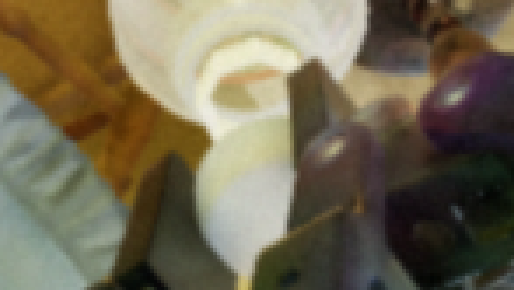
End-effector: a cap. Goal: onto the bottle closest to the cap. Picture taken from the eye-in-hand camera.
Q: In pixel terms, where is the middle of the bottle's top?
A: [255, 106]
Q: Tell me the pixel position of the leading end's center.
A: [273, 181]
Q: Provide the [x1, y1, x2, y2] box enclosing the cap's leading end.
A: [195, 115, 350, 243]
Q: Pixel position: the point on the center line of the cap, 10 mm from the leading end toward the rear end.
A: [280, 219]
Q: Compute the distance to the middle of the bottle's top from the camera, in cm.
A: 17.8 cm
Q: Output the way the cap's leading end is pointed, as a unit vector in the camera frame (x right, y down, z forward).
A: [-0.13, -0.39, 0.91]
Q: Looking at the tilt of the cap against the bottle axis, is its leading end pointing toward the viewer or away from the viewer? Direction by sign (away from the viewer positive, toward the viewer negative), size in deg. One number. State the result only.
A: 0
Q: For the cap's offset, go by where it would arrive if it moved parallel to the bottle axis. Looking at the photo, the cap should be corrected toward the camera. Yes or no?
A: Yes
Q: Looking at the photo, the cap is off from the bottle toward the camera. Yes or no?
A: No
